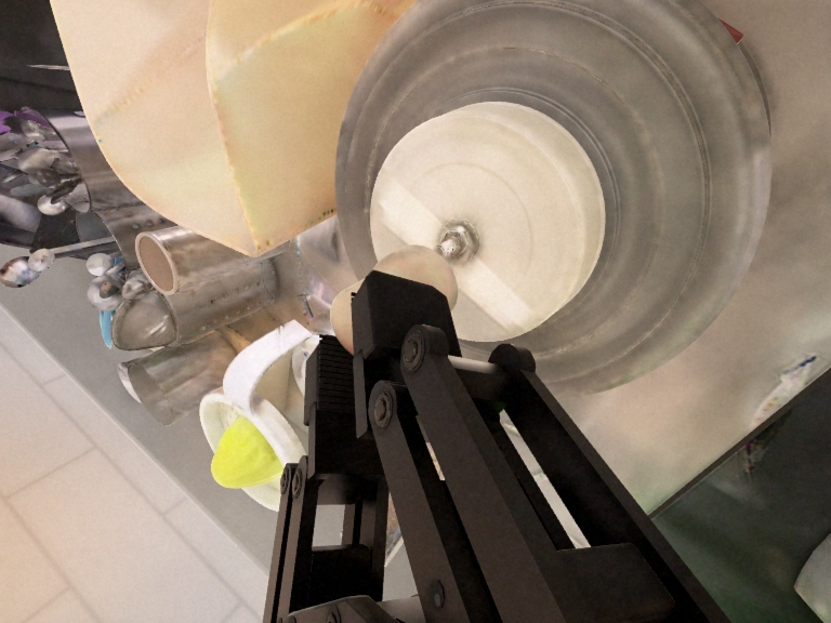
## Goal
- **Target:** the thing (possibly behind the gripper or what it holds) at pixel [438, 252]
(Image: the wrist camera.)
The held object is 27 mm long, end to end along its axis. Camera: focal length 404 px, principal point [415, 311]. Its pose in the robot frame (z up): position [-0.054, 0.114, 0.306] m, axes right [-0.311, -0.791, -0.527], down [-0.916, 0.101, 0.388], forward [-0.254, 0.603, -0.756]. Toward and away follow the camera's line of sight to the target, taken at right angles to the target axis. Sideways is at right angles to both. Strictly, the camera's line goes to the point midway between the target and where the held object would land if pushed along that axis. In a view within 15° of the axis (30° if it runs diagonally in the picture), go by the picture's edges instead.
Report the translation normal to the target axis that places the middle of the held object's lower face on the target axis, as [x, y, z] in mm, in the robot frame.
[2.4, 10.8, 0.0]

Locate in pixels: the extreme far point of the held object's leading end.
[394, 300]

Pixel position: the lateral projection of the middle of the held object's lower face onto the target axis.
[387, 281]

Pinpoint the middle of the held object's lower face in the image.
[420, 284]

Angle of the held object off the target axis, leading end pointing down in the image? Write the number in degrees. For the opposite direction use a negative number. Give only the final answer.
-1.7

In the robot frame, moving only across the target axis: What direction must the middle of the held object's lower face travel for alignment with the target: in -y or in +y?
+y

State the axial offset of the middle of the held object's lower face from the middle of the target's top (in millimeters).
29.2 mm

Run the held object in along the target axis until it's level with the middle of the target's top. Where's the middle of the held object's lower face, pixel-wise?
[468, 253]

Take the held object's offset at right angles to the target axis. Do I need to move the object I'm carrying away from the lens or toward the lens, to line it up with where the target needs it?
I need to move it away from the lens.

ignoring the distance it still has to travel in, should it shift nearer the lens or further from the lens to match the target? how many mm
further from the lens, 9.7 mm

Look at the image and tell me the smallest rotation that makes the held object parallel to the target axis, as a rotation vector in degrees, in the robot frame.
[-1, 1, 0]
